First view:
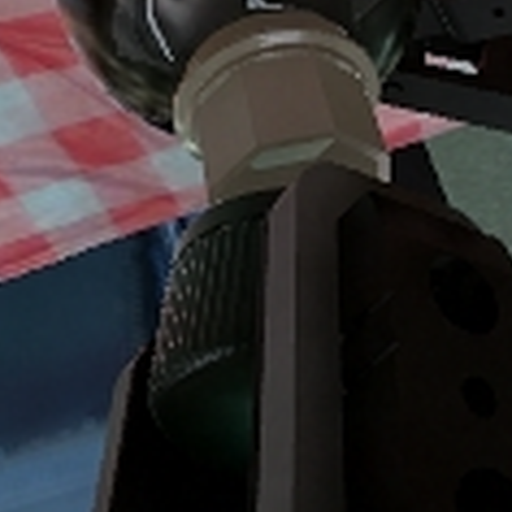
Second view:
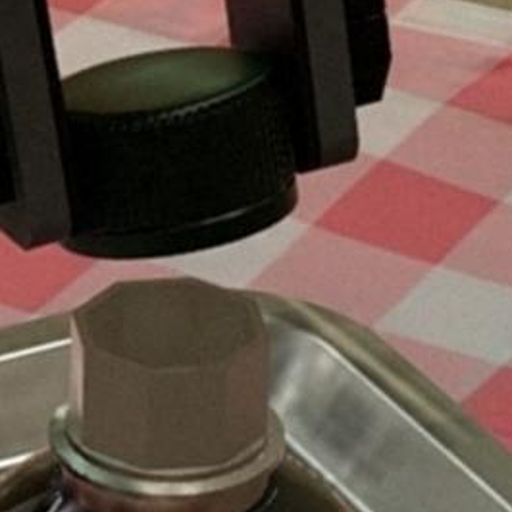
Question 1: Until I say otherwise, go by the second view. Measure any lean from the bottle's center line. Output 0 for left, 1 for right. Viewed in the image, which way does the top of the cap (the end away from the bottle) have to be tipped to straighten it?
1

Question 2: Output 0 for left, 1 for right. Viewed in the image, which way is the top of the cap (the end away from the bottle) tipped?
0

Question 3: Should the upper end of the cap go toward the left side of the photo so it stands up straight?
No

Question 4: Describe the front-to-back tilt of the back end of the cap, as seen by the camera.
Leaning away from the camera

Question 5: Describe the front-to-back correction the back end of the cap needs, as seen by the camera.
Leaning toward the camera

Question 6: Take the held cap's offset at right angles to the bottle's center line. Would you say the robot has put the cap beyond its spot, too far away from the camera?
Yes
